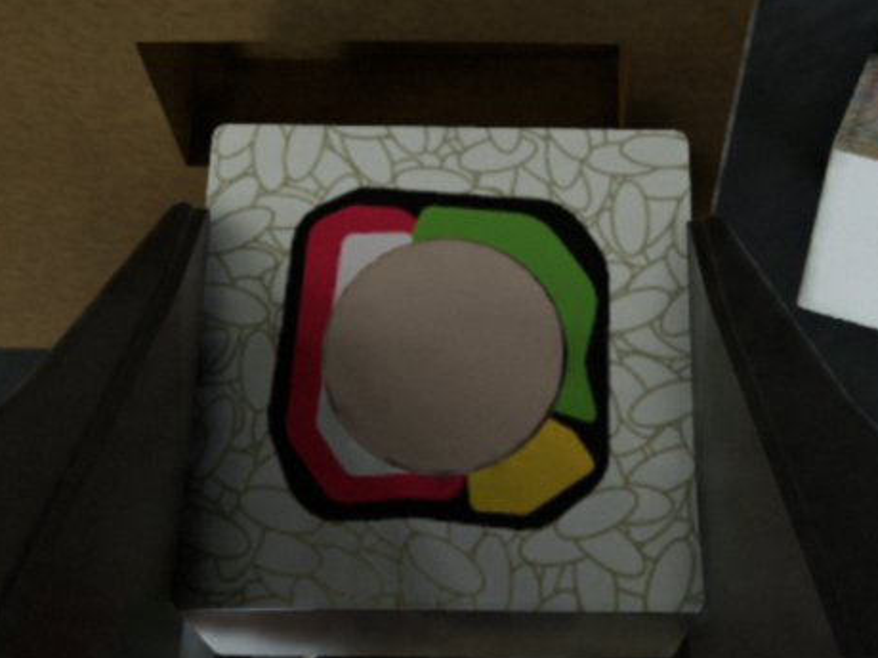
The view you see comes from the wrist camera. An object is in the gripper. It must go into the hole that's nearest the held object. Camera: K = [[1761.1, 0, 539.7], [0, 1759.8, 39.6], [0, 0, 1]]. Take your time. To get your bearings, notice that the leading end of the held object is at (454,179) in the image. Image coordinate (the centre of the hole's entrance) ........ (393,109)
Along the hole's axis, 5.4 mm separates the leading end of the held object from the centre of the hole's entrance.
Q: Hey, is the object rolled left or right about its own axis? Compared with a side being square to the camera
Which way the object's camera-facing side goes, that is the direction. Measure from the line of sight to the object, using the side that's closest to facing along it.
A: Left
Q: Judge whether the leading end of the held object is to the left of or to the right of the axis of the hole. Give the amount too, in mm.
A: 5.3 mm right
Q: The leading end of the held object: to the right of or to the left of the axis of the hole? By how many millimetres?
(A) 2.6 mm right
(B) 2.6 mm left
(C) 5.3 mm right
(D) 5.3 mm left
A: C
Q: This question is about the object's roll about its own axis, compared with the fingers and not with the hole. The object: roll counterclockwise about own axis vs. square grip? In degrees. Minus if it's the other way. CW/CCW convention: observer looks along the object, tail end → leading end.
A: 1
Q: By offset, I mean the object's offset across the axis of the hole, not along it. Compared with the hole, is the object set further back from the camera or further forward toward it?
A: Further back
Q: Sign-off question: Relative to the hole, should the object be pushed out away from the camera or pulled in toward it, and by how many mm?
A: In toward the camera, 1.6 mm
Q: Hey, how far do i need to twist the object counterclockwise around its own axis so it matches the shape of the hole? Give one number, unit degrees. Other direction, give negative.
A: 1
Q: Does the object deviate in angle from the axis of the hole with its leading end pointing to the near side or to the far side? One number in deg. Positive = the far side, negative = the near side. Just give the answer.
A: -2
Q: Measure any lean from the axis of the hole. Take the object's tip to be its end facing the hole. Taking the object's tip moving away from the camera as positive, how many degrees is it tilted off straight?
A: -2°
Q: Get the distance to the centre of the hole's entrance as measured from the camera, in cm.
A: 14.8 cm
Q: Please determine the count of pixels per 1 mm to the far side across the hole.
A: 5.4
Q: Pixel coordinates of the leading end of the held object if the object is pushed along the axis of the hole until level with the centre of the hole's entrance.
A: (456,120)
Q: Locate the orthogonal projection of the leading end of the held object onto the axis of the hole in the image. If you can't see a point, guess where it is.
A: (390,168)
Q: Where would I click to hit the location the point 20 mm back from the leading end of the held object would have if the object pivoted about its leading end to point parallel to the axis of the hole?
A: (446,414)
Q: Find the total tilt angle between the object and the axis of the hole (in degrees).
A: 2
